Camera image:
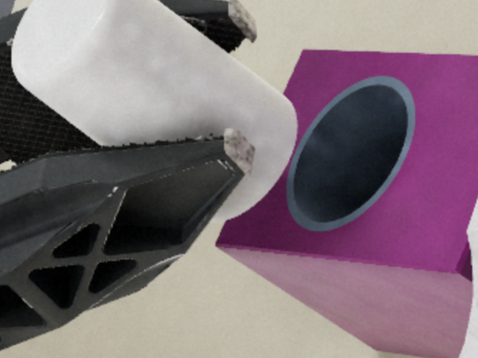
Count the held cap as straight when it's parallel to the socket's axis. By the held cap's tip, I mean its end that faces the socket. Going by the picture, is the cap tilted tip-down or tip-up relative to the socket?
tip-down

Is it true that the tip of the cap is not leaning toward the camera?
Yes

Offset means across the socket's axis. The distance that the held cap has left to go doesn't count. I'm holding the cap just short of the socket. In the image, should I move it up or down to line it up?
up

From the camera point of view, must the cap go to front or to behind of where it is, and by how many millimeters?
To front, 0.7 mm

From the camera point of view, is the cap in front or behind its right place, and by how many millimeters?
Behind, 0.7 mm
